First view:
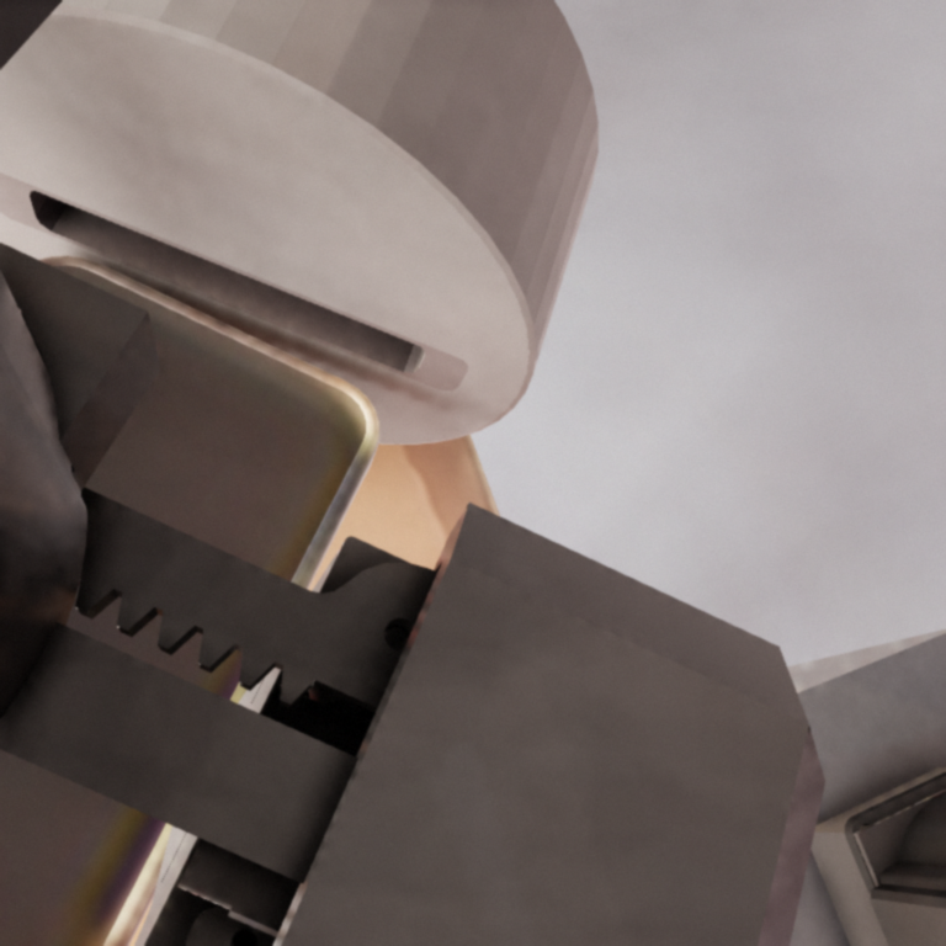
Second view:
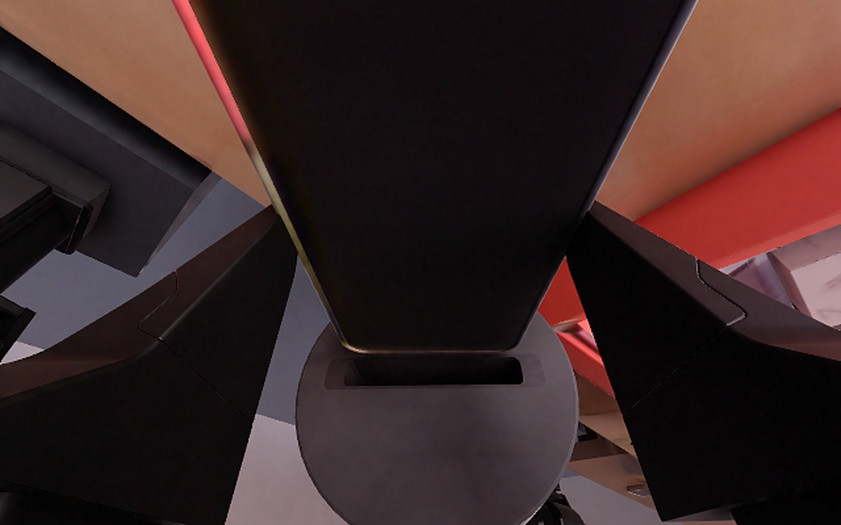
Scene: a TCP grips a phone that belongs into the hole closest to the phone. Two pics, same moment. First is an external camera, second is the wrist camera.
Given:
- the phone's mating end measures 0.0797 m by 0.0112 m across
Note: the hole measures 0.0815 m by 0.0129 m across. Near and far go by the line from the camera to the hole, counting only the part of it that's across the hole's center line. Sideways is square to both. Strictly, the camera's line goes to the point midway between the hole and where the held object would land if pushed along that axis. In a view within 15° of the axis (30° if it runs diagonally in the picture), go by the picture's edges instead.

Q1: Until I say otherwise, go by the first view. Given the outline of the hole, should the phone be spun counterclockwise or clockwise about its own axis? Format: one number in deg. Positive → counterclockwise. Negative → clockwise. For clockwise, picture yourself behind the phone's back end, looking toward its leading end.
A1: -1.4
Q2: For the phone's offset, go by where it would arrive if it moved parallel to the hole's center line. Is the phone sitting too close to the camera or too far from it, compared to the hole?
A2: Too far
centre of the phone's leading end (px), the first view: [223, 332]
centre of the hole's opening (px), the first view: [232, 287]
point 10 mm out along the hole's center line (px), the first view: [212, 328]
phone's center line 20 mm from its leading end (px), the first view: [175, 404]
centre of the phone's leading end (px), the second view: [430, 344]
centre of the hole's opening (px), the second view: [431, 371]
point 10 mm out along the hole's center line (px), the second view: [429, 361]
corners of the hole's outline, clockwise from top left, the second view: [347, 360], [519, 356], [524, 384], [342, 386]
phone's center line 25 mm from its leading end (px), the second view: [430, 319]
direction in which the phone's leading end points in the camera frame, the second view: [0.02, 0.61, 0.79]
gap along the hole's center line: 4 mm
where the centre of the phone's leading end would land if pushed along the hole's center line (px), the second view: [431, 349]
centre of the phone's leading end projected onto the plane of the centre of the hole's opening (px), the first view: [231, 315]
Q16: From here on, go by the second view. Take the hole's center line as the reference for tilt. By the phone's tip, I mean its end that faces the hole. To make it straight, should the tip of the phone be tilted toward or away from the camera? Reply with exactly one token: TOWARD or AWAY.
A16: TOWARD
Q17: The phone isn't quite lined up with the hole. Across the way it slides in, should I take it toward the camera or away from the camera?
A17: toward
